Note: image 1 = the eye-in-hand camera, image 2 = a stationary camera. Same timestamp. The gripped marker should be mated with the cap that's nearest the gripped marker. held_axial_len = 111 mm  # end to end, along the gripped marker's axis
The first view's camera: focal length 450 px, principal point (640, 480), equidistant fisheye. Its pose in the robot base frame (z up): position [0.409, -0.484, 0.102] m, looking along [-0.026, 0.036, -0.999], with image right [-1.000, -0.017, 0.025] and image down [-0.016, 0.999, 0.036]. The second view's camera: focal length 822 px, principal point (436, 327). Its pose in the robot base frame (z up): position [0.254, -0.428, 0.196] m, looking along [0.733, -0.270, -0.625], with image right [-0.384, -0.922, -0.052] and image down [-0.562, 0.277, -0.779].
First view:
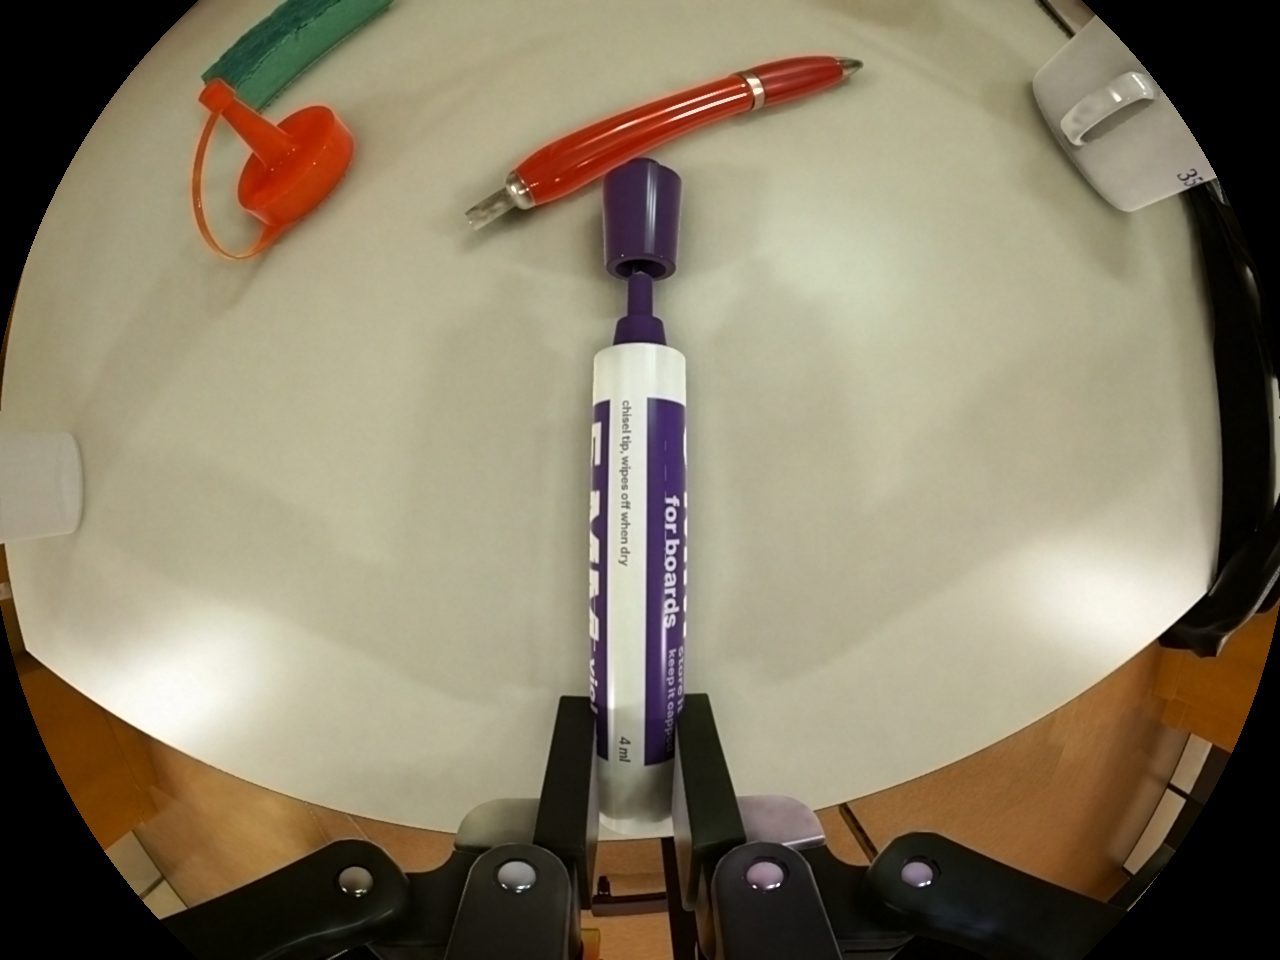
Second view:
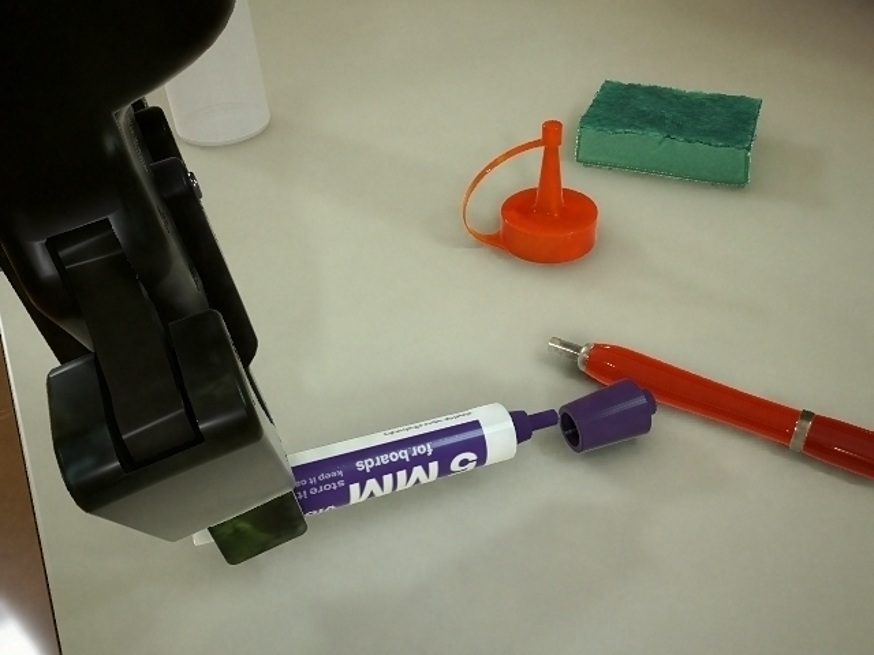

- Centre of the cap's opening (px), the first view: (640, 269)
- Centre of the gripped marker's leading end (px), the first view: (640, 271)
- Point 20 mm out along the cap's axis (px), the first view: (639, 356)
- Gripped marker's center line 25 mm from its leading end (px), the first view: (639, 388)
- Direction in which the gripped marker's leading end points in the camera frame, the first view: [0.01, -1.00, 0.07]
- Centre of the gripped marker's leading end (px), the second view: (559, 415)
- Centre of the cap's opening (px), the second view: (570, 429)
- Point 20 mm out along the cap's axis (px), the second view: (512, 450)
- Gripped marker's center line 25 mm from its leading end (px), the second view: (486, 435)
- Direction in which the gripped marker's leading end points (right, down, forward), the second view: [0.92, -0.20, 0.34]
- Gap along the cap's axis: 3.8 mm
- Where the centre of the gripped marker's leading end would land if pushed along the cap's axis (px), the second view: (570, 411)
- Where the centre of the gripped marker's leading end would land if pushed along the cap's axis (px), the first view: (640, 254)

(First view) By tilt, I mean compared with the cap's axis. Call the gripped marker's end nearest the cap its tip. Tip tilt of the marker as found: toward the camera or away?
As found, the tip is tilted 7° away from the camera.

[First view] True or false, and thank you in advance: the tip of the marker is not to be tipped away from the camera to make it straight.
True

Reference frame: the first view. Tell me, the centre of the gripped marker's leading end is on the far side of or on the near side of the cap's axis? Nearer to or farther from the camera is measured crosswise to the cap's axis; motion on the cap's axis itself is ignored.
Near side

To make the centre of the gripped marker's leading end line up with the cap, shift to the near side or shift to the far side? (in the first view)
Far side

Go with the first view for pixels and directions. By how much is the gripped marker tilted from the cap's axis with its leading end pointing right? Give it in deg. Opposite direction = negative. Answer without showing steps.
-1

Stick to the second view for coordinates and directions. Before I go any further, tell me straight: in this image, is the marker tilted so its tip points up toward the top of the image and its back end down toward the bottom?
No

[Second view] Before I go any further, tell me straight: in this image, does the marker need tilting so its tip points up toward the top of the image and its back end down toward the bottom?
Yes
